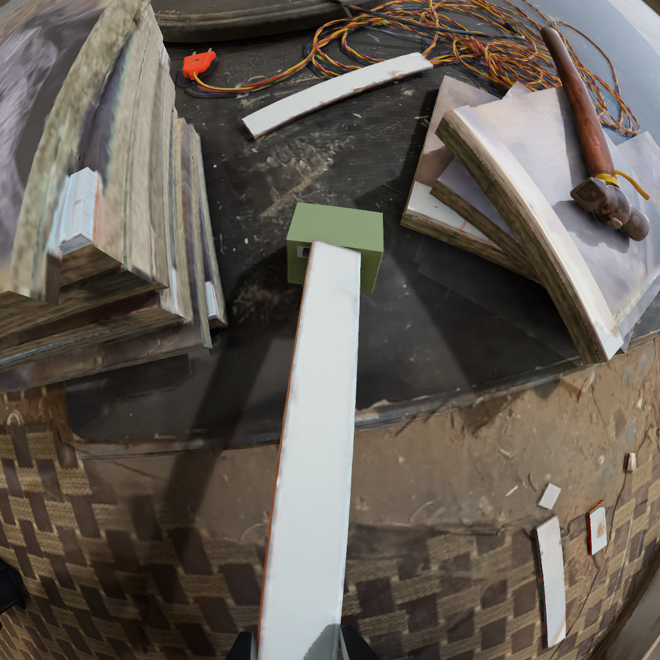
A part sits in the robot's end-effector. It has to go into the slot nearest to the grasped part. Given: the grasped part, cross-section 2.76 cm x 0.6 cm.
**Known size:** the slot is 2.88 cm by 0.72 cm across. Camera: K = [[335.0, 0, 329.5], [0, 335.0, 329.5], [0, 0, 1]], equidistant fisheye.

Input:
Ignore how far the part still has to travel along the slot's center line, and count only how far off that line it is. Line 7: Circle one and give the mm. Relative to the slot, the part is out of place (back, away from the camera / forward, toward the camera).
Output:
Forward, toward the camera, 6.0 mm
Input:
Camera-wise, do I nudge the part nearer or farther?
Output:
farther
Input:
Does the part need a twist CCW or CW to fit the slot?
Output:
It needs a 13.2° twist CCW.
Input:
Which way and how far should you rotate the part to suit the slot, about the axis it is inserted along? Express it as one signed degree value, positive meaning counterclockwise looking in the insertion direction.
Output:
+13.2°
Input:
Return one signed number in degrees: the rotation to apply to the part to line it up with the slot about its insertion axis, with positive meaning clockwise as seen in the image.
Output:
-13.2
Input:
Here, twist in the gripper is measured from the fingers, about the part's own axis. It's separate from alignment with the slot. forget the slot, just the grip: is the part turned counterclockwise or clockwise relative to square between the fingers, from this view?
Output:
clockwise
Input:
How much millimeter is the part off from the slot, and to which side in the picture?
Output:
4.6 mm to the right
